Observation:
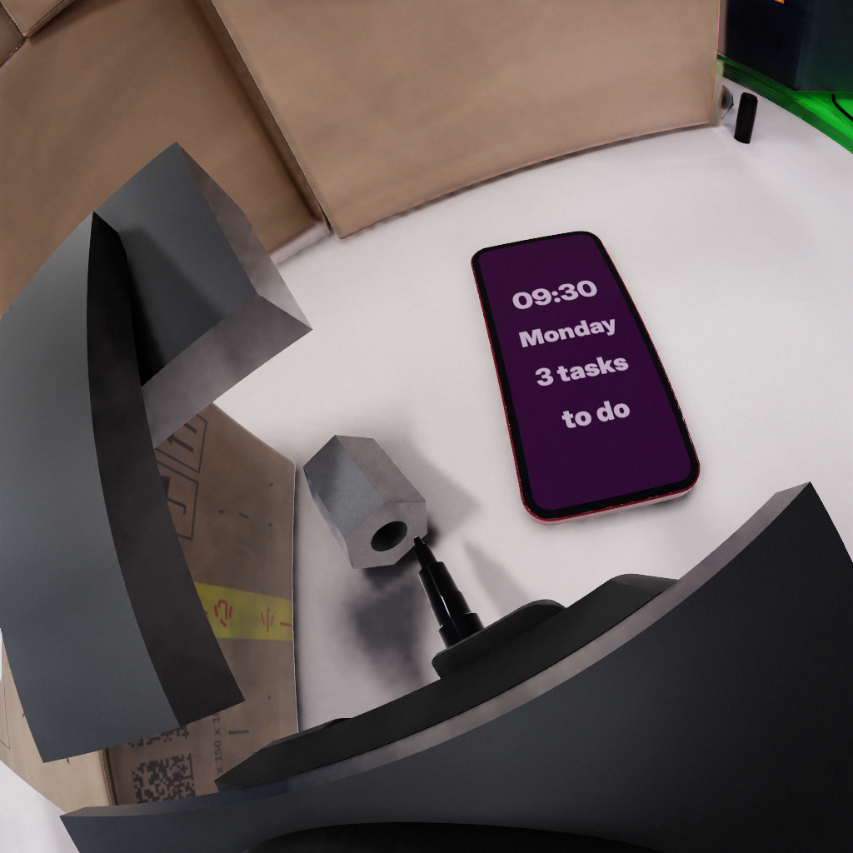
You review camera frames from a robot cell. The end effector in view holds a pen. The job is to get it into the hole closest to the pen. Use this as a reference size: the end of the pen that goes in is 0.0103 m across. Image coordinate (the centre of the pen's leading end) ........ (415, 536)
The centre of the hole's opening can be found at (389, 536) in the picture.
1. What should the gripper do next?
Tilt the pen's rear end 11° to the right and 2° toward the viewer, pivoting on its leading end. Move the pen 7.6 mm to the left and 5.6 mm toward the viewer. Then push it straight in.
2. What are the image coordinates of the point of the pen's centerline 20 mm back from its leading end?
(437, 581)
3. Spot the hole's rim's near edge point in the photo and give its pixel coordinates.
(381, 526)
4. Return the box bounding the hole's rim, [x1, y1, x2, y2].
[370, 521, 407, 551]
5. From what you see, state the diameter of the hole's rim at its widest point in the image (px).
41
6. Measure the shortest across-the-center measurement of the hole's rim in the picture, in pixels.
24
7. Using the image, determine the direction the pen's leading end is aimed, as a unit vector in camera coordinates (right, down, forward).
[-0.38, -0.63, 0.68]
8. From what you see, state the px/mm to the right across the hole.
2.8
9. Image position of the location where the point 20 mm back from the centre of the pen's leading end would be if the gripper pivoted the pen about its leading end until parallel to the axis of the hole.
(446, 575)
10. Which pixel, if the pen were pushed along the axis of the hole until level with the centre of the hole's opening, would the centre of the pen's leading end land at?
(411, 531)
